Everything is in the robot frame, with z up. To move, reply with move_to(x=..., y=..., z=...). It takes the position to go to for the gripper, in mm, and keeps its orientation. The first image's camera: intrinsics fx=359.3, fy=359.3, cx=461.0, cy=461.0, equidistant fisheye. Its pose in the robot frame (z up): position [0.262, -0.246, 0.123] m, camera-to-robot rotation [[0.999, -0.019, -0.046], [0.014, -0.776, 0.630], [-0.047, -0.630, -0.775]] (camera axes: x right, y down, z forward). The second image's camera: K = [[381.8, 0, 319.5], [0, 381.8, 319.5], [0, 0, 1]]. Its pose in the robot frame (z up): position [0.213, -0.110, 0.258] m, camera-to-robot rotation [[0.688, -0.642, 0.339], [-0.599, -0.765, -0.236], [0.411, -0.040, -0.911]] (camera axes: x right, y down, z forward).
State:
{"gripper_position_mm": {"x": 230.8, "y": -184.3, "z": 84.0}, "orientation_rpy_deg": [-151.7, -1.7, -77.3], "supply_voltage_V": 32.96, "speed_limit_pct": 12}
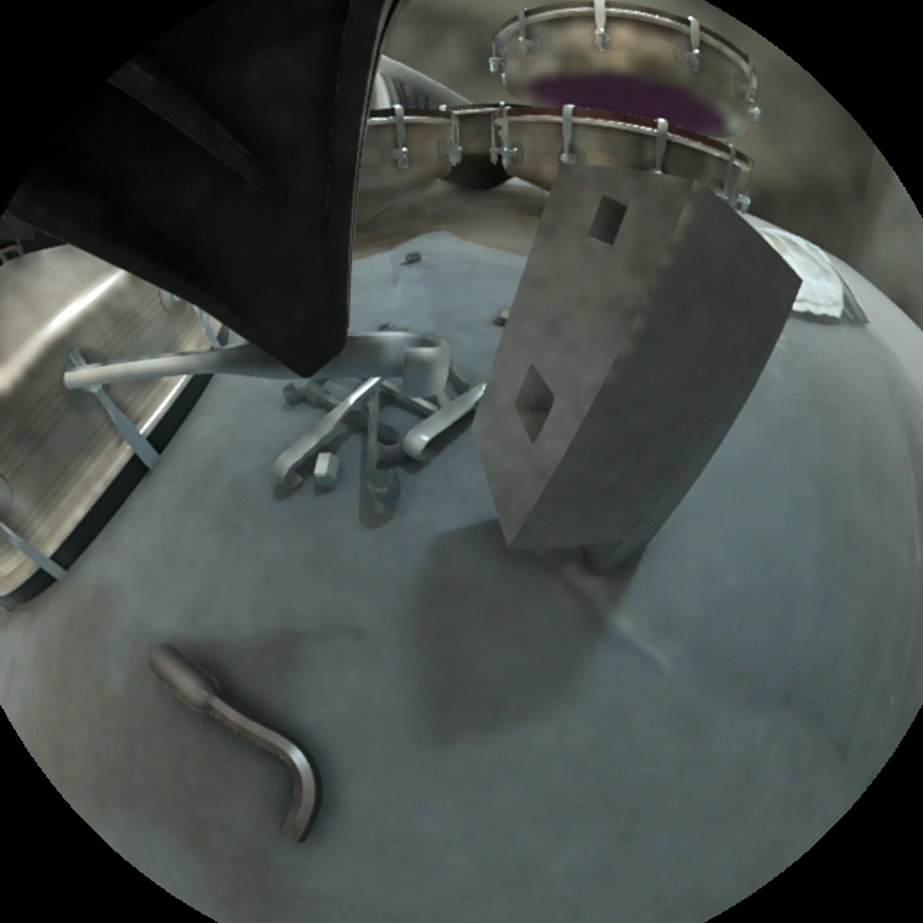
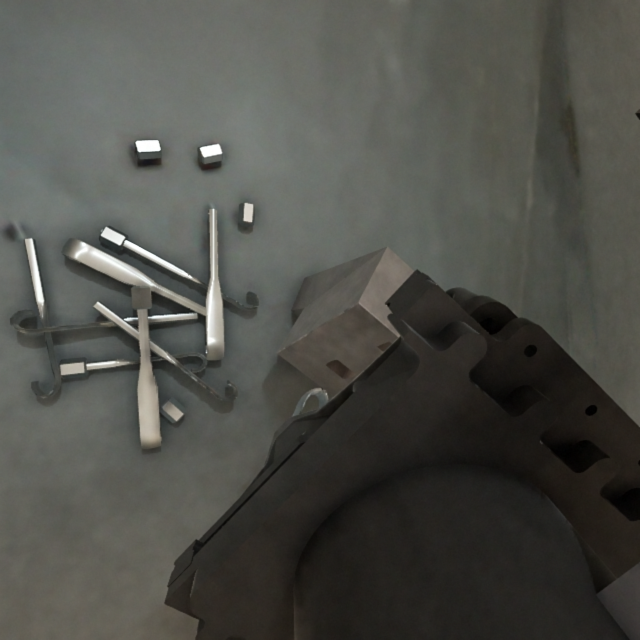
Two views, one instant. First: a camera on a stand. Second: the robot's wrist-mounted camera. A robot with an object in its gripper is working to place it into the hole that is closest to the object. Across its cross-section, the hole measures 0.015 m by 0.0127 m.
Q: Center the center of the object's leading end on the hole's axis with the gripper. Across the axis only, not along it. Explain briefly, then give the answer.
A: Now at {"x": 230.8, "y": -184.3, "z": 84.0}
Move by {"x": 0.4, "y": -6.4, "z": -2.2}
x: 230.8 + 0.4 = 231.2
y: -184.3 - 6.4 = -190.7
z: 84.0 - 2.2 = 81.8
So: move_to(x=231.2, y=-190.7, z=81.8)

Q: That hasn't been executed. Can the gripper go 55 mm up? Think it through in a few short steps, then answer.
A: Now at {"x": 230.8, "y": -184.3, "z": 84.0}
Move by {"x": 0.0, "y": 0.0, "z": 55.0}
x: 230.8 + 0.0 = 230.8
y: -184.3 + 0.0 = -184.3
z: 84.0 + 55.0 = 139.0
So: move_to(x=230.8, y=-184.3, z=139.0)

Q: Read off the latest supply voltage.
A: 32.96 V
